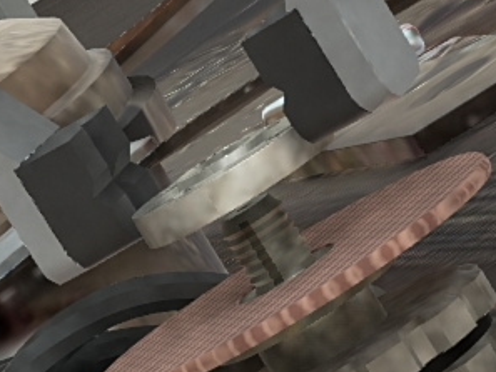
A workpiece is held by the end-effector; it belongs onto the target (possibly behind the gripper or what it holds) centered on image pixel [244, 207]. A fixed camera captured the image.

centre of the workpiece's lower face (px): (242, 192)
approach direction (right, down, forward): [0.53, 0.84, 0.09]
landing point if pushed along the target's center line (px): (248, 201)
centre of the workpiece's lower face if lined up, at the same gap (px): (238, 197)
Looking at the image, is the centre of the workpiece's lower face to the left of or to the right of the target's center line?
right
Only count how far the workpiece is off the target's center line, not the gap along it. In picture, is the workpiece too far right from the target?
Yes
